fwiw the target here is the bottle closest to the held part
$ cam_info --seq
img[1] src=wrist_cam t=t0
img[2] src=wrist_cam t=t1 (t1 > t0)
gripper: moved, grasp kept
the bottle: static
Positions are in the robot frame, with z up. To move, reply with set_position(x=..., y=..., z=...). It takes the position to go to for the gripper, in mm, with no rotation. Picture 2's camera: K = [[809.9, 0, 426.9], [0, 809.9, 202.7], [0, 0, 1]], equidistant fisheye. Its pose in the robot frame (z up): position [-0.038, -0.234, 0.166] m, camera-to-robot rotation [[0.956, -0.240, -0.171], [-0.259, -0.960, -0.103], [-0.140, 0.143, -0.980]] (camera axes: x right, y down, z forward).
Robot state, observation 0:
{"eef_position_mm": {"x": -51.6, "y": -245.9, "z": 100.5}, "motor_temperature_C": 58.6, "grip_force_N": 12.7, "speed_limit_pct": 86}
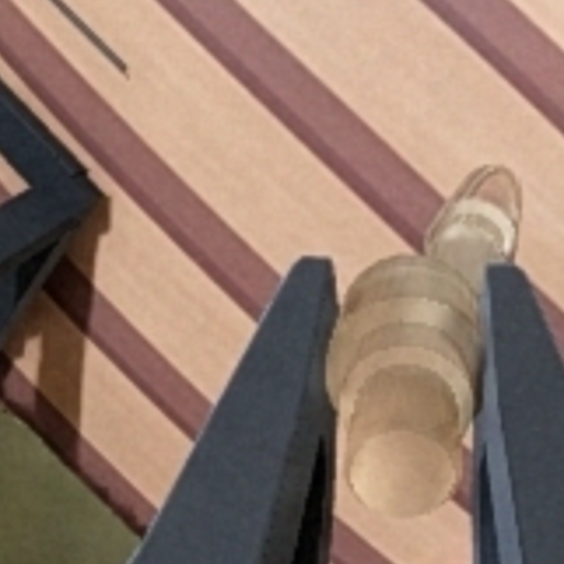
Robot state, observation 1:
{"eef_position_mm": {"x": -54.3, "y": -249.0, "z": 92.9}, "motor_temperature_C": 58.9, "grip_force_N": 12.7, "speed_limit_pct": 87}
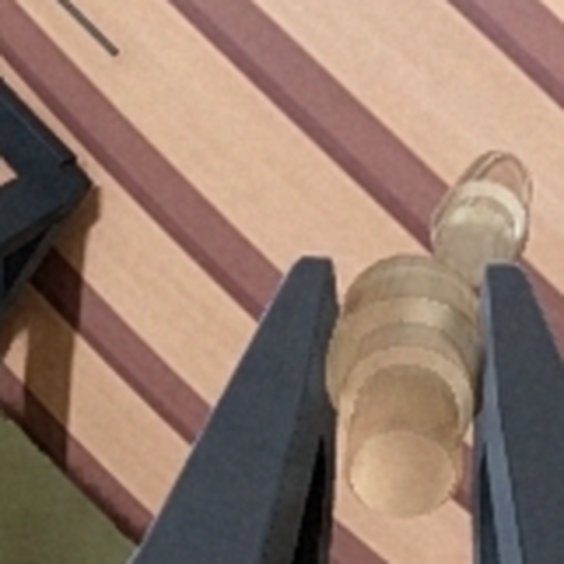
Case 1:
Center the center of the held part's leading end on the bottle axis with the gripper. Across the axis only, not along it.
set_position(x=-49.8, y=-247.6, z=92.9)
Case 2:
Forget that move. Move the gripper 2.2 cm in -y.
set_position(x=-54.3, y=-271.0, z=92.9)
